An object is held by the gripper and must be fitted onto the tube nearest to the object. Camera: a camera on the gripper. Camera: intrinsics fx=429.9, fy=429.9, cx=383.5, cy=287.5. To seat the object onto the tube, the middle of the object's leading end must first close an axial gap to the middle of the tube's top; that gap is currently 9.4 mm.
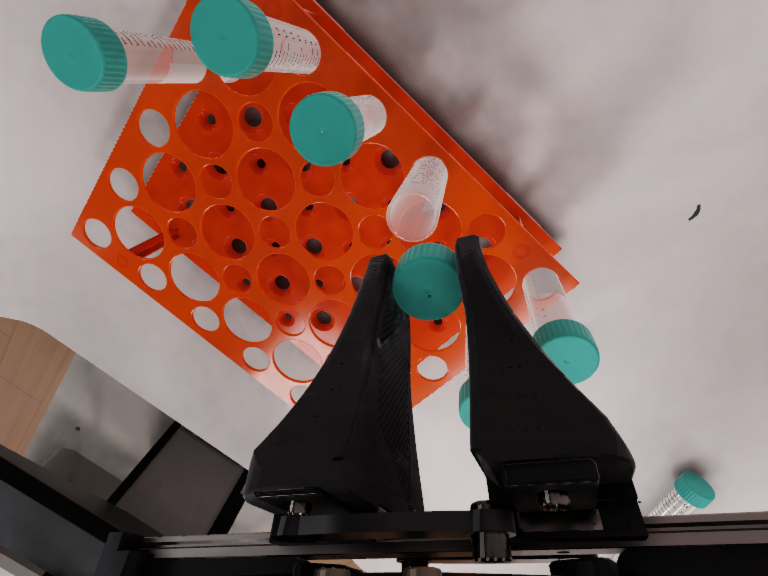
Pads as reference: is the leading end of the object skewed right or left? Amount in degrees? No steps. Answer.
Left, 1°

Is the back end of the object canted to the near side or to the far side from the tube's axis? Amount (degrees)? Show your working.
Leading end at (429, 275)
10 mm back along its center line: (427, 289)
If it were straight, that would be at (427, 288)
The difference has a component of 0.3 px to the far side
At about 3.12 px/mm, that's 0.3 / 3.12 = 0.1 mm
Its back end leans asin(0.1 / 10) = 1° that way, so its leading end points to the near side
=> Far side, 1°

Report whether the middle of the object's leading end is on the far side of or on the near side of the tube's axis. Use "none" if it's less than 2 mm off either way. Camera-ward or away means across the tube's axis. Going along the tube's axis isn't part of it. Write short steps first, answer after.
Leading end at (429, 275), tube at (412, 217)
Gap along the axis ≈ 9.4 mm
Pushed straight on, it lands at (432, 263)
Its miss has a component of 39.1 px to the far side
Scale that way ≈ 2.94 px/mm
Offset = 39.1 / 2.94 = 13.3 mm
=> Far side

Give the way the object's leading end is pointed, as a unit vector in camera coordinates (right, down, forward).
[0.16, -0.44, 0.88]
